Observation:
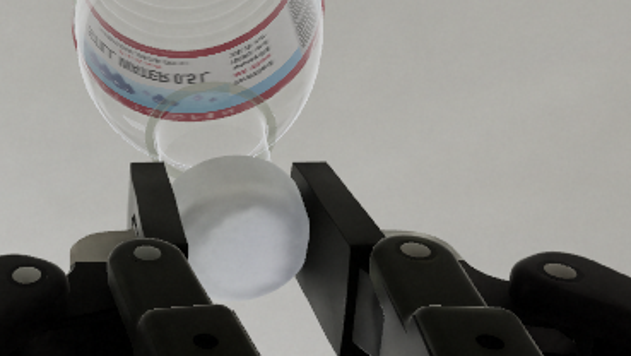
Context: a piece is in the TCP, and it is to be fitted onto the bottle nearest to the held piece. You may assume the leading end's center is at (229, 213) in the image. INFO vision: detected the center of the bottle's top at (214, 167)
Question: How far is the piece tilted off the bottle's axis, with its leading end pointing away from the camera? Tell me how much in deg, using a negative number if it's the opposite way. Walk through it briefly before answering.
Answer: If it were straight, the piece would be seen about 45° from end-on
It's seen about 38° from end-on
Its tail end leans 45 - 38 = 7° toward the camera, so its leading end points away from the camera
=> 7
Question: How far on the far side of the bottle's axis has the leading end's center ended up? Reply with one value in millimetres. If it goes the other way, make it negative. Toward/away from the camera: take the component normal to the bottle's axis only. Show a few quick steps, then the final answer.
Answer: Leading end at (229, 213), bottle at (214, 167)
Gap along the axis ≈ 7.4 mm
Pushed straight on, it lands at (225, 187)
Its miss has a component of 21.2 px away from the camera
Scale that way ≈ 3.63 px/mm
Offset = 21.2 / 3.63 = 5.8 mm
=> 5.8
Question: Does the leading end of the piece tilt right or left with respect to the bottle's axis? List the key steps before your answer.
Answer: Leading end at (229, 213)
10 mm back along its center line: (237, 245)
If it were straight, that would be at (234, 250)
The difference has a component of 3.6 px right
At about 5.36 px/mm, that's 3.6 / 5.36 = 0.7 mm
Its tail end leans asin(0.7 / 10) = 4° that way, so its leading end points left
=> left
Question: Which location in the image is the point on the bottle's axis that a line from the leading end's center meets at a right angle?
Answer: (218, 192)
